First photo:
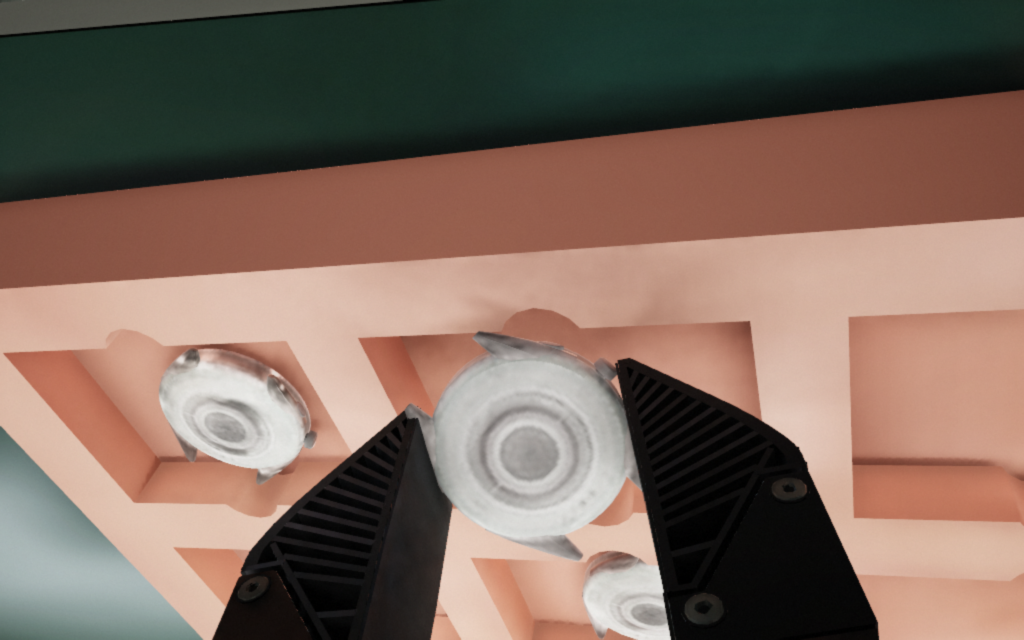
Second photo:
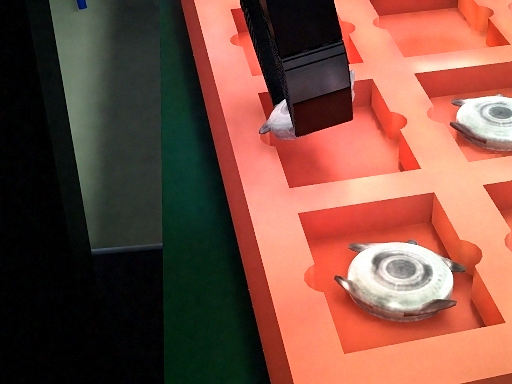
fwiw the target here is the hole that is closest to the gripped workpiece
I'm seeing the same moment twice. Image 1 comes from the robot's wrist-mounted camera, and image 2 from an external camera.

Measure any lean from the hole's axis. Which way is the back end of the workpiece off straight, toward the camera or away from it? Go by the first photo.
Toward the camera, by 28°.

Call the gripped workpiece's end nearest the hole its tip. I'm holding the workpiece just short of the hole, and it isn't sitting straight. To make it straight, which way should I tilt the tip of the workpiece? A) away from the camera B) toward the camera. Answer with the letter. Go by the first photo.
B

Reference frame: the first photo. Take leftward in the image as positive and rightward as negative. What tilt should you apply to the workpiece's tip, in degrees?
-4°

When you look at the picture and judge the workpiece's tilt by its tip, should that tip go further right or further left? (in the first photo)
The tip should go further right.

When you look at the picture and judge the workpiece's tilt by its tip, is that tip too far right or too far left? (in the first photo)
The tip is too far left.

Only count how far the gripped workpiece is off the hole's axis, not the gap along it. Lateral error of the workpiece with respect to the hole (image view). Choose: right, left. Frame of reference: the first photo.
Left

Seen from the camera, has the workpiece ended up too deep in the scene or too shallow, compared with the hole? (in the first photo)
Too shallow
